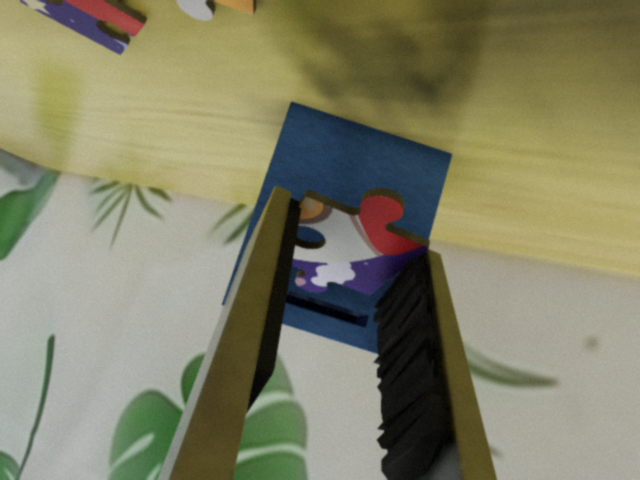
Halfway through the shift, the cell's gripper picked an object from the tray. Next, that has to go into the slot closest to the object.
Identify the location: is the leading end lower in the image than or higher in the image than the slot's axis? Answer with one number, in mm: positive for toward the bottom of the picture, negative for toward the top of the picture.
-5.0

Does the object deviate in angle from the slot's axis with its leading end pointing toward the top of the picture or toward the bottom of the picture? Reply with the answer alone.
down

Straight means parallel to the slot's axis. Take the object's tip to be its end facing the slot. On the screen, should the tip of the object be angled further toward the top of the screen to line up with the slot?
Yes

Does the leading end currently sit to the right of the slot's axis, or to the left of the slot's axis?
left

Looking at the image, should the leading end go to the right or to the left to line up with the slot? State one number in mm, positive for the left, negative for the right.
-4.2
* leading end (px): (306, 286)
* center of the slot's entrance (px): (318, 306)
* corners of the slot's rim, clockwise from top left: (270, 284), (369, 315), (365, 327), (266, 296)
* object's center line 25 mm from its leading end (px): (341, 249)
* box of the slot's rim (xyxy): [266, 284, 369, 327]

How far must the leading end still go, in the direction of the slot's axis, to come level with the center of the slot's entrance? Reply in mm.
Hard to tell from nearly end-on: about 0 to 15 mm. A side view would settle it.
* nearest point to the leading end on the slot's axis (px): (321, 304)
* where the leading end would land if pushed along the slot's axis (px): (304, 289)
